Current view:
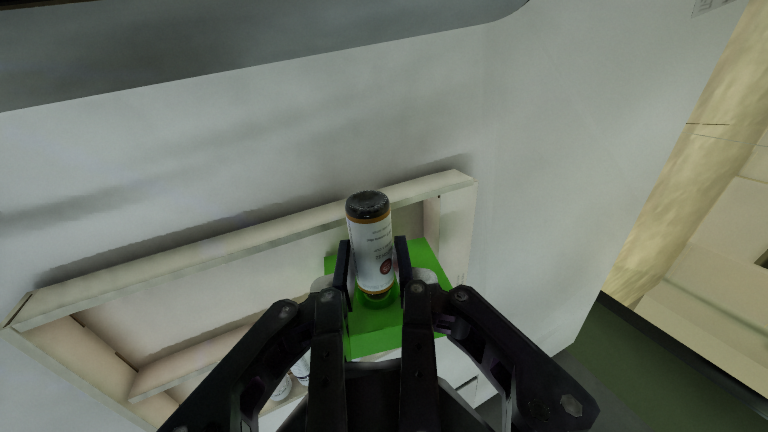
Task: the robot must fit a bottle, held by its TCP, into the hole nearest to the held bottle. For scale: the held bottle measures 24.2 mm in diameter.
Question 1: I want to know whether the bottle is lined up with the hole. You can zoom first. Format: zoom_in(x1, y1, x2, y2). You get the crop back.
zoom_in(270, 170, 460, 360)
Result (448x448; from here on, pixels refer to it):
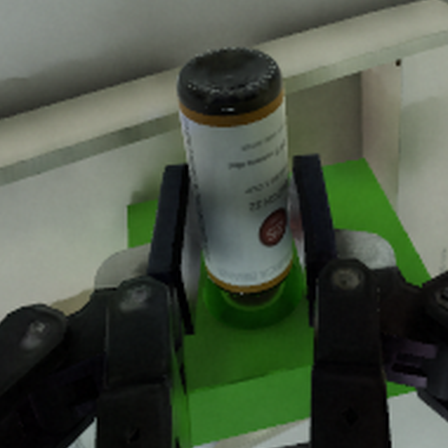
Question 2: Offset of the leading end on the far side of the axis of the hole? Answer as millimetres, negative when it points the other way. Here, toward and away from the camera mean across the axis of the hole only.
-2.5
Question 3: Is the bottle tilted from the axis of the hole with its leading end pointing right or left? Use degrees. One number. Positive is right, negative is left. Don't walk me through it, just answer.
-1
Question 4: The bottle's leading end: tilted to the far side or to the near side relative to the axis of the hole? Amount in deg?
0 degrees
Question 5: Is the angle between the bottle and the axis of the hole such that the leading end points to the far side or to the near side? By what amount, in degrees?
0 degrees
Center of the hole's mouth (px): [253, 287]
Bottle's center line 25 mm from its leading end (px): [245, 219]
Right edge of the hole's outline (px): [302, 279]
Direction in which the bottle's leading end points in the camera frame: [0.06, 0.83, 0.55]
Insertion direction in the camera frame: [0.08, 0.83, 0.56]
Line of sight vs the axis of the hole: 41 degrees
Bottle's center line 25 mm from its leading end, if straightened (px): [243, 219]
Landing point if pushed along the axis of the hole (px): [253, 294]
